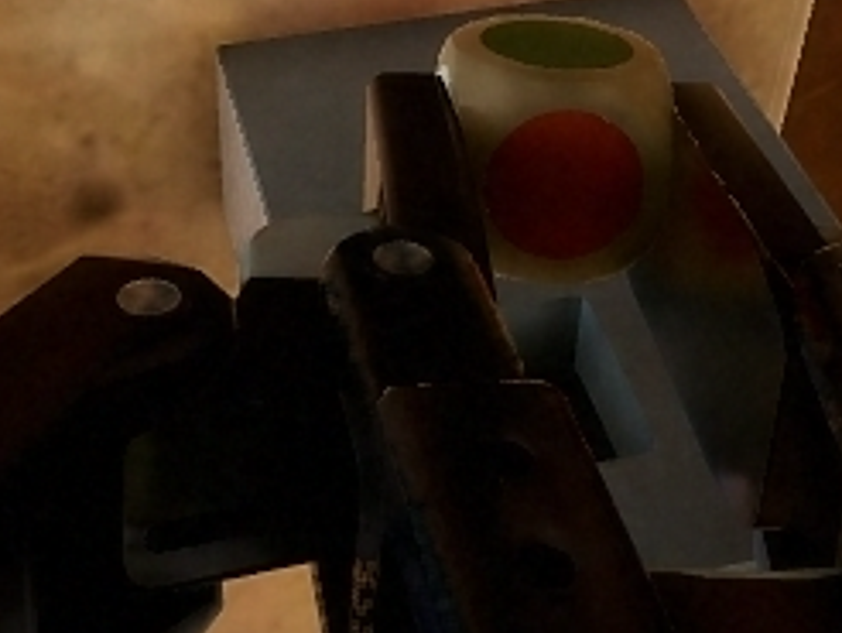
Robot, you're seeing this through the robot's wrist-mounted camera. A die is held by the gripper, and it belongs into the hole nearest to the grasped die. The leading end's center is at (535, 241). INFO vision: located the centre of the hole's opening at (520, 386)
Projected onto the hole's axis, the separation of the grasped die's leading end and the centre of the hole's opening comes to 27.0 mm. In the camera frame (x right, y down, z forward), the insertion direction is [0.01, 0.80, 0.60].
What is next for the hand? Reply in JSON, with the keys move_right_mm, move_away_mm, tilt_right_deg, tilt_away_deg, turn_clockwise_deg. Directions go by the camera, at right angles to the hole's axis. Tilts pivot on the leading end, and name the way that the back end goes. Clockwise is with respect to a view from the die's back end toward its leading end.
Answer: {"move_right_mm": -0.1, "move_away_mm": 5.1, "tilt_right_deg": 0, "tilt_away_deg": -19, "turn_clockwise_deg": -11}
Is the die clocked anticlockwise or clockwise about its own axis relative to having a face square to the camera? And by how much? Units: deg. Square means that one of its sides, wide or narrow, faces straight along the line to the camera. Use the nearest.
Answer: Anticlockwise, 11 degrees
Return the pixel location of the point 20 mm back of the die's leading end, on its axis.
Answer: (554, 53)
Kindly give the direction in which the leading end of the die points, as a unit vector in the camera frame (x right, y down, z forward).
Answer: [-0.05, 0.95, 0.31]
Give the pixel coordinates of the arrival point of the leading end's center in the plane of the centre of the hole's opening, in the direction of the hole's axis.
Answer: (518, 421)
